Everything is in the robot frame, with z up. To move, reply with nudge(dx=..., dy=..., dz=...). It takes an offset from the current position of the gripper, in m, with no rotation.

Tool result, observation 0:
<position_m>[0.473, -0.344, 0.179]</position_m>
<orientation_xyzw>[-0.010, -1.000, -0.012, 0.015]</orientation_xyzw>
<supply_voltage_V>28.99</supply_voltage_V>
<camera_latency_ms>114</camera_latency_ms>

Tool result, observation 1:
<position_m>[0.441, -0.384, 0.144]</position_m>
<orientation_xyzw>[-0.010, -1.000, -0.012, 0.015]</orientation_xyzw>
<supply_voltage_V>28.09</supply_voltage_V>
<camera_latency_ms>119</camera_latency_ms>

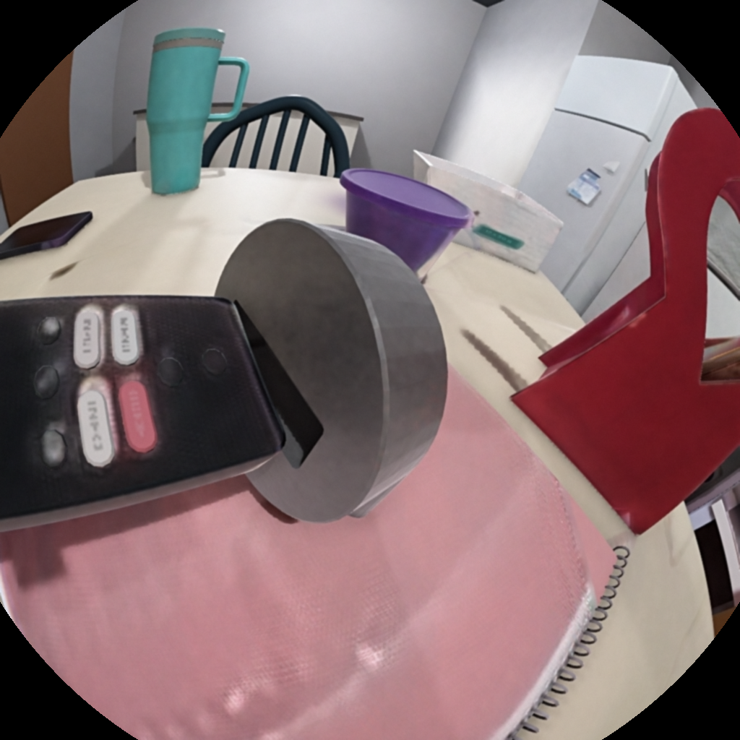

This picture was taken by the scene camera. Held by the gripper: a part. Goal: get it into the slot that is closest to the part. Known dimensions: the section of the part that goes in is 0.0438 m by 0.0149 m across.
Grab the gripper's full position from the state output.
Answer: [0.441, -0.384, 0.144]
